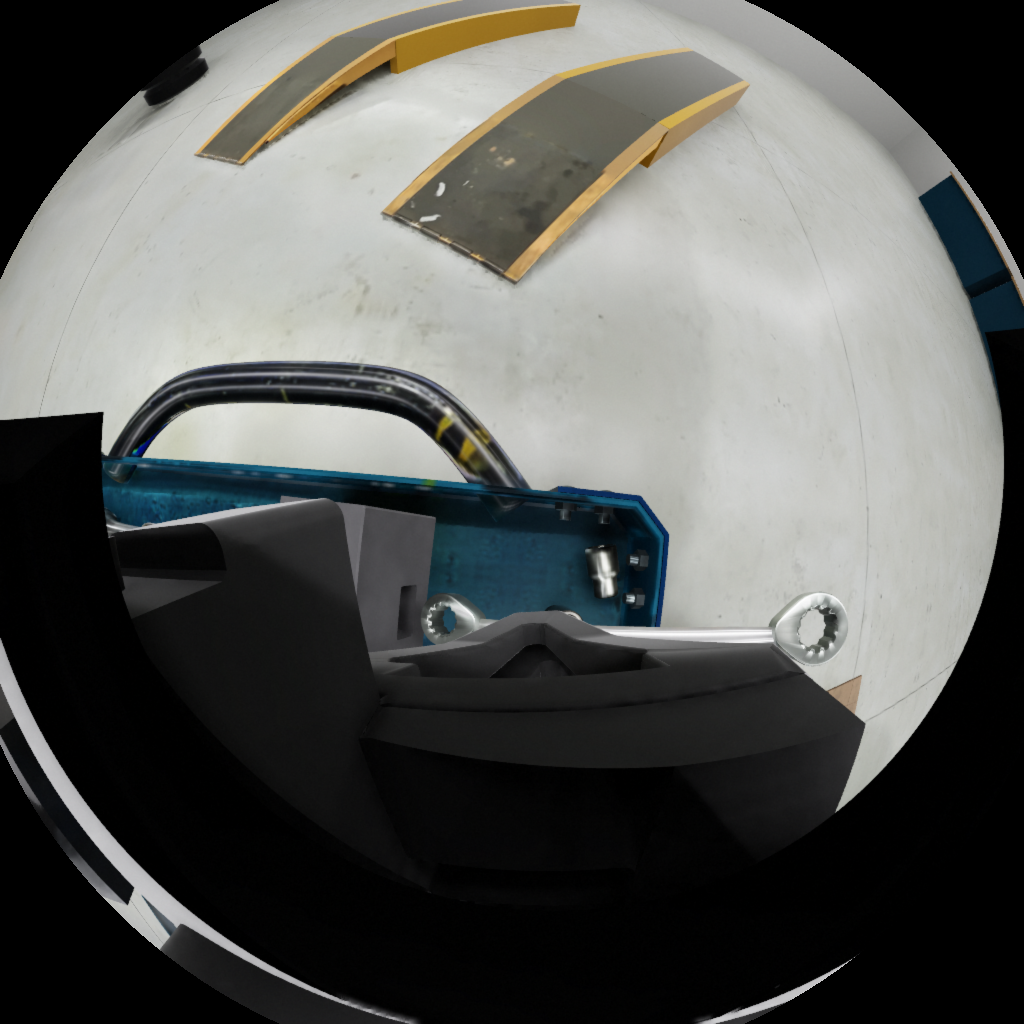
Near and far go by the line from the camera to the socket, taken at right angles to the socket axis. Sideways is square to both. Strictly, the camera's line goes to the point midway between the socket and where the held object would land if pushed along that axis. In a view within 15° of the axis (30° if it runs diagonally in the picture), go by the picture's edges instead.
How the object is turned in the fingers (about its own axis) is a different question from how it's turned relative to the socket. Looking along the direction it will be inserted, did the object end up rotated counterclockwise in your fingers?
No
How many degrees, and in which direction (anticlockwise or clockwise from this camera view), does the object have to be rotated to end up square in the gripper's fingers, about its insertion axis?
20°, anticlockwise
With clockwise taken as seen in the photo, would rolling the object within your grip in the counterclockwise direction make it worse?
No
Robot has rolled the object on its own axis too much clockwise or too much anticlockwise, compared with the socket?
clockwise
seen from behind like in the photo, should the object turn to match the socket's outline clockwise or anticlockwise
anticlockwise
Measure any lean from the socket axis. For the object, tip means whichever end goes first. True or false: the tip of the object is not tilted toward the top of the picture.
True
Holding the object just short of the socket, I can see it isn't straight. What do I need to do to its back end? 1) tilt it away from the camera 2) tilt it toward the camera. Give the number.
1
